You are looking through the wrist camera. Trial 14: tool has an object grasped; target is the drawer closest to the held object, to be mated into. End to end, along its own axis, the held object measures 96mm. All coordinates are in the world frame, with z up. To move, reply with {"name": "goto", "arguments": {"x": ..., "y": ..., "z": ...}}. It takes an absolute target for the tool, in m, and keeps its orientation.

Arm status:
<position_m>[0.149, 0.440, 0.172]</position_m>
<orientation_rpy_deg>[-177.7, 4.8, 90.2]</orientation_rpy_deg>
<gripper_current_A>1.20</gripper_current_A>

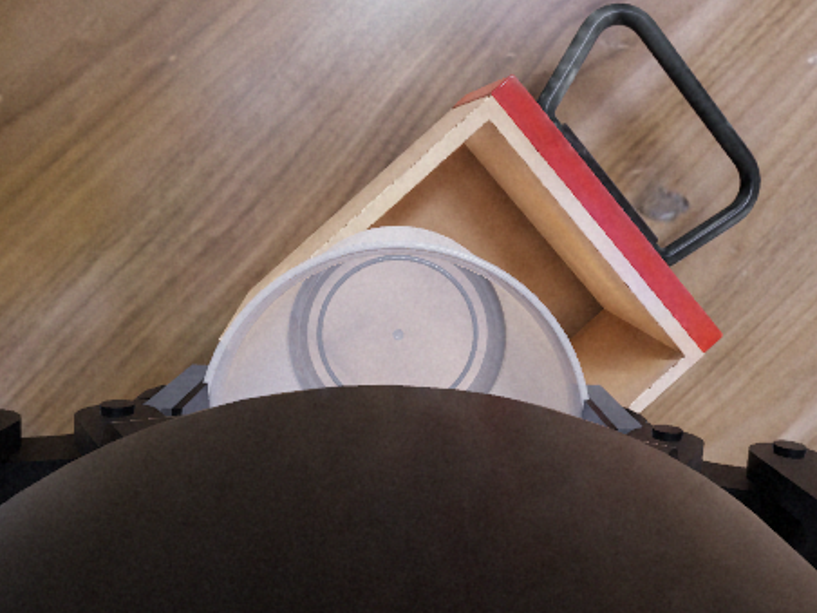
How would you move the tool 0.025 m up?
{"name": "goto", "arguments": {"x": 0.149, "y": 0.440, "z": 0.197}}
